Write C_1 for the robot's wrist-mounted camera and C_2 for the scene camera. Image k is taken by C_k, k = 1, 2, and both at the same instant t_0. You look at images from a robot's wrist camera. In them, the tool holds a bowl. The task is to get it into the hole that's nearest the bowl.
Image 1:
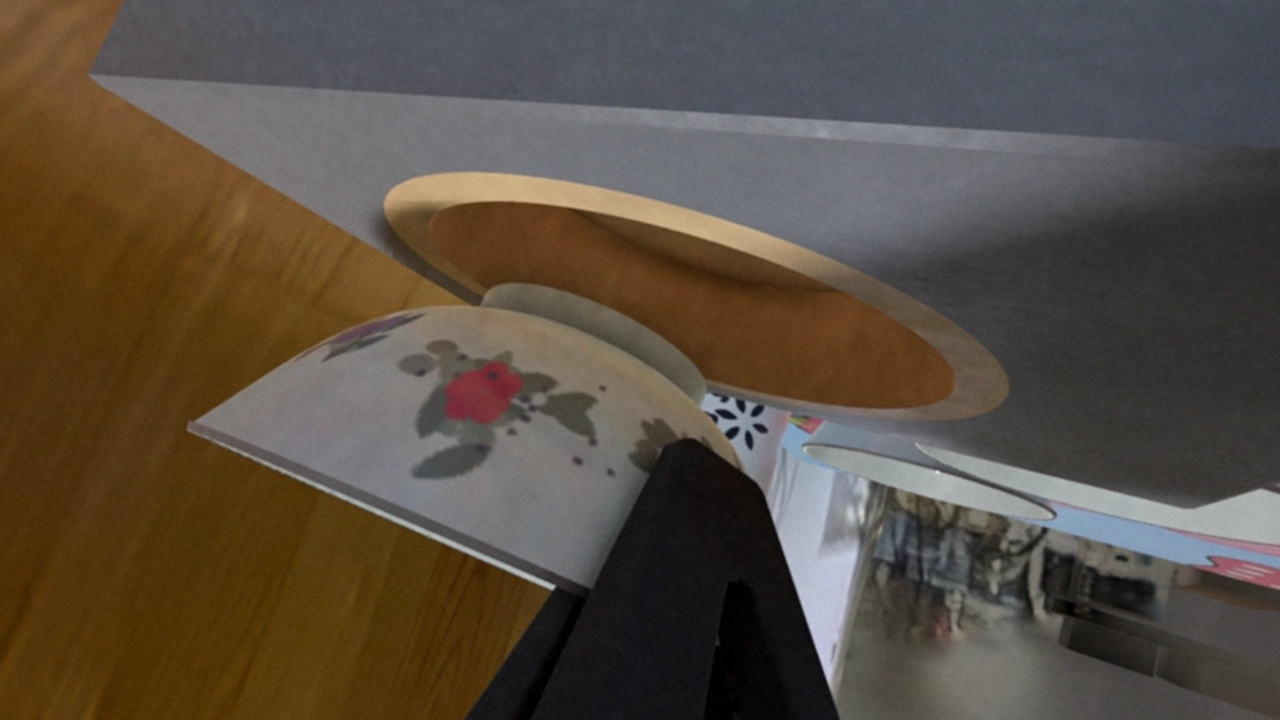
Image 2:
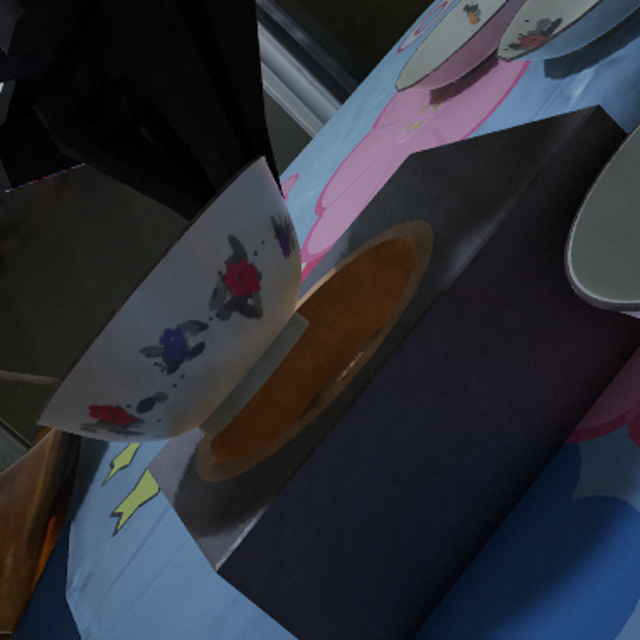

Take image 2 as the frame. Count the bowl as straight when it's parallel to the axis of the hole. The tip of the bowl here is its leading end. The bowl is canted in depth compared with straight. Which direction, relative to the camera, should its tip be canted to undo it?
Away from the camera

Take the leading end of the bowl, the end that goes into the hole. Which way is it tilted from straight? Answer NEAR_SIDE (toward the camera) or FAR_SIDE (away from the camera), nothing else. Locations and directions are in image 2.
NEAR_SIDE

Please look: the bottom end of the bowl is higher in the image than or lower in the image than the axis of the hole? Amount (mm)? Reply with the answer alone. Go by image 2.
lower, 15 mm

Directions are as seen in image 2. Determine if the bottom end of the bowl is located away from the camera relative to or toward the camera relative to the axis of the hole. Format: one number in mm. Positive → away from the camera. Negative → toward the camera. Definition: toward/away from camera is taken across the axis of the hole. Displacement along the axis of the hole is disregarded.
-6

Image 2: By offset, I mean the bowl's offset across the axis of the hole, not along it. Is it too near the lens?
Yes
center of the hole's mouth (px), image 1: (680, 326)
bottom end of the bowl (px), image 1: (594, 350)
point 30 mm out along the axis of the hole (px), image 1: (620, 518)
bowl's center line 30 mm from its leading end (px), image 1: (516, 519)
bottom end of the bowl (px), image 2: (260, 380)
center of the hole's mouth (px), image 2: (309, 346)
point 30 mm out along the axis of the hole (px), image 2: (227, 273)
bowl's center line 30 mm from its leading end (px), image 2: (172, 306)
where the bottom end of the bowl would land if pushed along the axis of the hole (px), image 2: (276, 394)
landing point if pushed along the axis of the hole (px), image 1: (605, 318)
